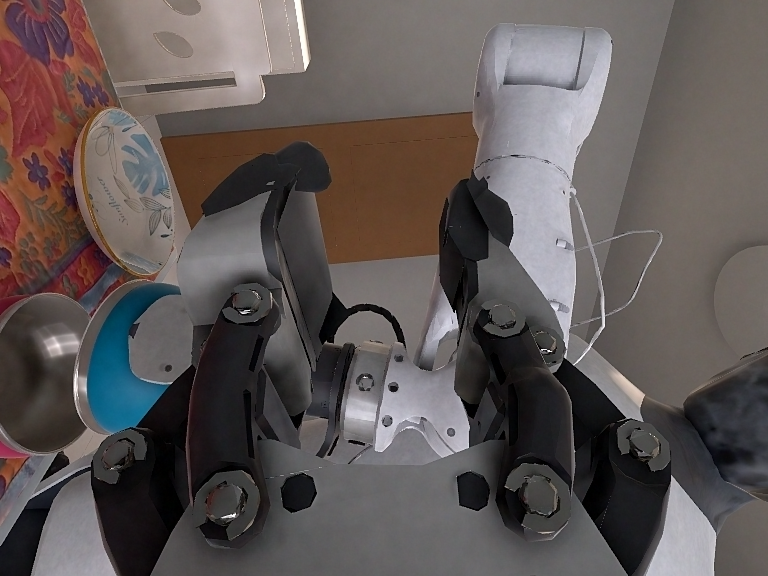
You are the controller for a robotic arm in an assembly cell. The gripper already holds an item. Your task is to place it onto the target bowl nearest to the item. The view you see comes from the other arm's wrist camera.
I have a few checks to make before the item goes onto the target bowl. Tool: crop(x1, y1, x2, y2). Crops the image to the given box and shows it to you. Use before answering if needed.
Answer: crop(0, 190, 370, 560)
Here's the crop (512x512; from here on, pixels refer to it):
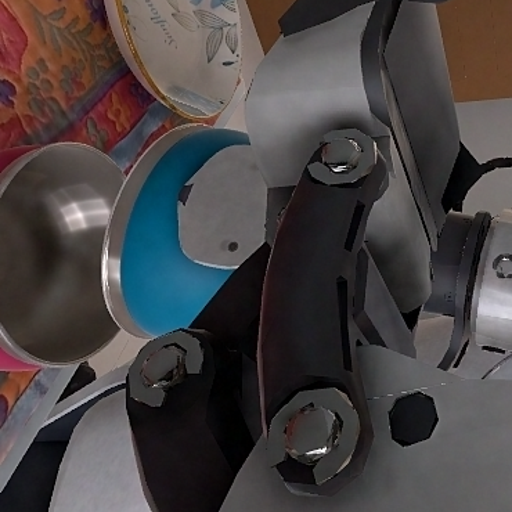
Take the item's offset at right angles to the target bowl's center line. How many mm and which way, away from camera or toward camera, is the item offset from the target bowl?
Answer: 10.6 mm away from the camera.
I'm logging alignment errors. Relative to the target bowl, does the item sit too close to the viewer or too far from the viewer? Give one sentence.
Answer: It sits too far from the viewer.
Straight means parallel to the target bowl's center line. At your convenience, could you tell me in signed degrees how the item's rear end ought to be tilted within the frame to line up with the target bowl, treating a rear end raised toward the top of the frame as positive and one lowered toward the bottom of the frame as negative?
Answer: +14°
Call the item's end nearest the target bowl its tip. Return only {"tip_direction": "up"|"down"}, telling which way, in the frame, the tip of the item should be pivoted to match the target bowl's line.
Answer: {"tip_direction": "down"}
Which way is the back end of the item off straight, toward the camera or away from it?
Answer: Toward the camera, by 3°.
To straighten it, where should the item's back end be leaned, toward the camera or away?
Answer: It should be leaned away from the camera.
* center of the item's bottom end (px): [181, 227]
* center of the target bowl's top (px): [79, 250]
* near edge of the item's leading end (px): [103, 232]
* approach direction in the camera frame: [-1.00, 0.09, -0.02]
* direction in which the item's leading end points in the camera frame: [-0.99, -0.14, 0.05]
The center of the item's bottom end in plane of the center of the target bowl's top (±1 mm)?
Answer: no
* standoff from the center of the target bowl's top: 50.4 mm
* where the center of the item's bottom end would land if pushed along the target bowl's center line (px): [92, 236]
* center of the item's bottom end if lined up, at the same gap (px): [170, 242]
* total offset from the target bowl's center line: 13.0 mm
